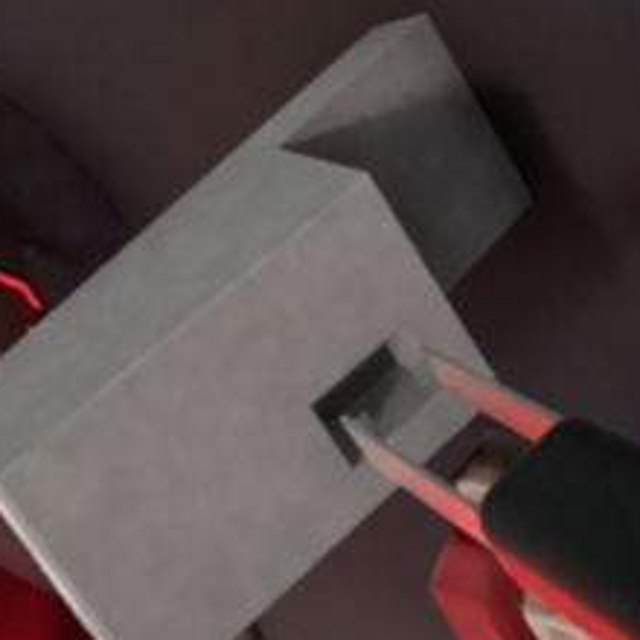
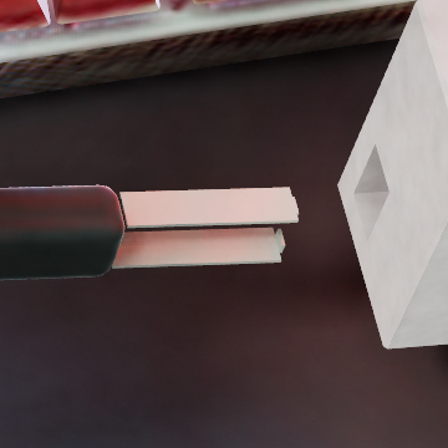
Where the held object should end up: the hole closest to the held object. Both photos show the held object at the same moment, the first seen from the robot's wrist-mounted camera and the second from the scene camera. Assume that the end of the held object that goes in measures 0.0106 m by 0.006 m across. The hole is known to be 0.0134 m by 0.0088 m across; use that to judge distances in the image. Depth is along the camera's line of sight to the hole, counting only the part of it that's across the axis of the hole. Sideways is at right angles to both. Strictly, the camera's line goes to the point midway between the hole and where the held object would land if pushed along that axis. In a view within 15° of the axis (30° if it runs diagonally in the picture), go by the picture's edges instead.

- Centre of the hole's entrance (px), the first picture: [379, 395]
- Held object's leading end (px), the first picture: [394, 401]
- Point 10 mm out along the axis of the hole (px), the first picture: [424, 418]
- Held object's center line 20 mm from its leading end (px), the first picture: [498, 466]
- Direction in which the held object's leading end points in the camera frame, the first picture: [-0.47, -0.02, 0.88]
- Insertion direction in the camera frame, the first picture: [-0.49, 0.01, 0.87]
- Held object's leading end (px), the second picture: [288, 224]
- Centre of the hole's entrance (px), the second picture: [371, 193]
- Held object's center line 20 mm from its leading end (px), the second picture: [158, 229]
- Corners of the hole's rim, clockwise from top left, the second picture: [375, 143], [389, 192], [367, 242], [353, 193]
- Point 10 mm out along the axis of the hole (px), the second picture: [308, 197]
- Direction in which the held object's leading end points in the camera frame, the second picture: [0.96, -0.03, 0.29]
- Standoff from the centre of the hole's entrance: 15.4 mm
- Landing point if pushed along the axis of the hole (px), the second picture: [386, 218]
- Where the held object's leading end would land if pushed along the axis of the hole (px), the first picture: [326, 366]
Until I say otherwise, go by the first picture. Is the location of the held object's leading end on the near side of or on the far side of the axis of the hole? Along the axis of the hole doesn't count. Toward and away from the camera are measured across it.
Near side
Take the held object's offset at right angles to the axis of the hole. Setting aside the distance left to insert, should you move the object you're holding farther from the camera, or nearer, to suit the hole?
Farther
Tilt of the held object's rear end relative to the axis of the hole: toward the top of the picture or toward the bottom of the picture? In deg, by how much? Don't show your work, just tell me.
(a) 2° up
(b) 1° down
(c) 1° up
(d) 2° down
d
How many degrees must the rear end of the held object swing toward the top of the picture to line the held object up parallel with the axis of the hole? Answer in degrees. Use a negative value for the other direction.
2
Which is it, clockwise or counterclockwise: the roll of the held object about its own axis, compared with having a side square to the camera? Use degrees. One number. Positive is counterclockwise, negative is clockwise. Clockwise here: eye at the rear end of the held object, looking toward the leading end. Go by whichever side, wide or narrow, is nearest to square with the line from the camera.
-20
